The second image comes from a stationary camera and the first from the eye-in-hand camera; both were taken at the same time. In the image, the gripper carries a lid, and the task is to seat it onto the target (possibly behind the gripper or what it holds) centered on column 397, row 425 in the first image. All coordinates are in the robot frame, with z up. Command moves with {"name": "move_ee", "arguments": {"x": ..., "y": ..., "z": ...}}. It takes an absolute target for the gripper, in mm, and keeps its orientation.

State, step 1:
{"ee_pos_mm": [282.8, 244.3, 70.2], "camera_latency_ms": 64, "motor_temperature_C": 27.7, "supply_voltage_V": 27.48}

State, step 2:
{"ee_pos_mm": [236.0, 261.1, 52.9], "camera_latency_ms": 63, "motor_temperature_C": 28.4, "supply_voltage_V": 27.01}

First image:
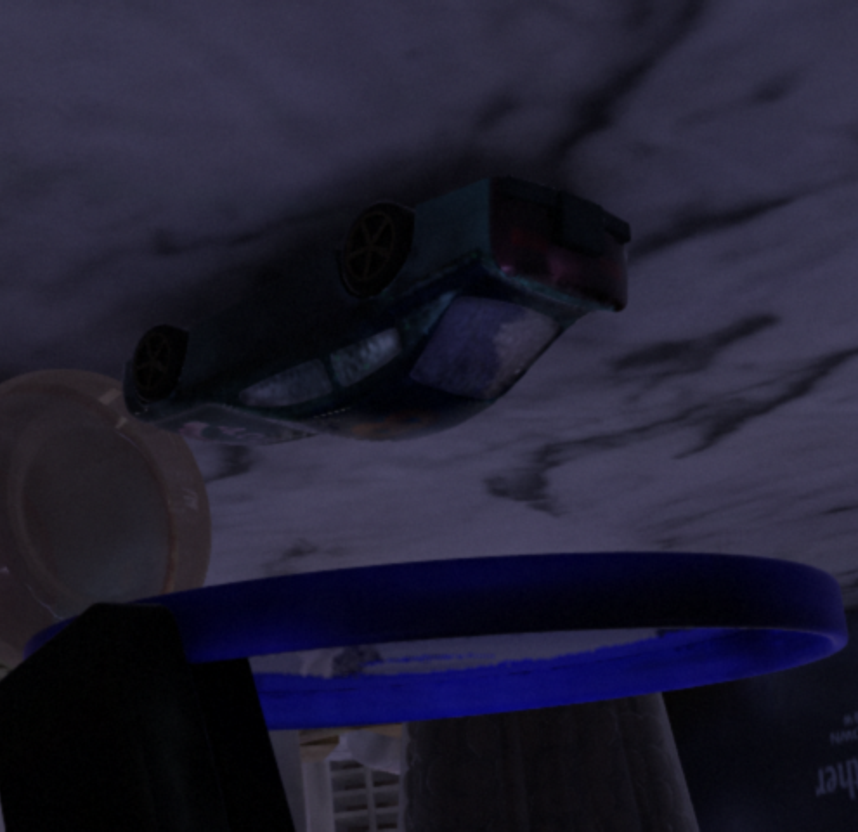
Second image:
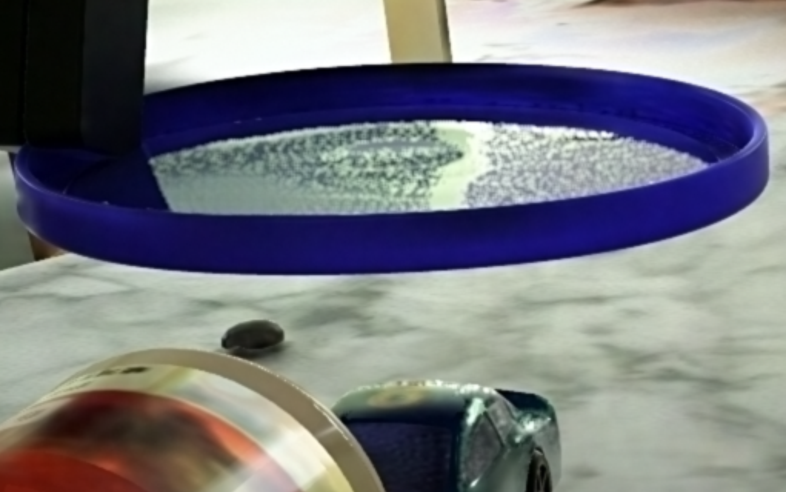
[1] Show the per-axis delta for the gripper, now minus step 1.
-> [-46.8, 16.8, -17.3]
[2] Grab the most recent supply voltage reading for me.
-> 27.01 V
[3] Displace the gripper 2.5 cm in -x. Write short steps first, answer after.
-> Now at [236.0, 261.1, 52.9]
Move by [-25.0, 0.0, 0.0]
x: 236.0 - 25.0 = 211.0
y: 261.1 + 0.0 = 261.1
z: 52.9 + 0.0 = 52.9
So: {"name": "move_ee", "arguments": {"x": 211.0, "y": 261.1, "z": 52.9}}
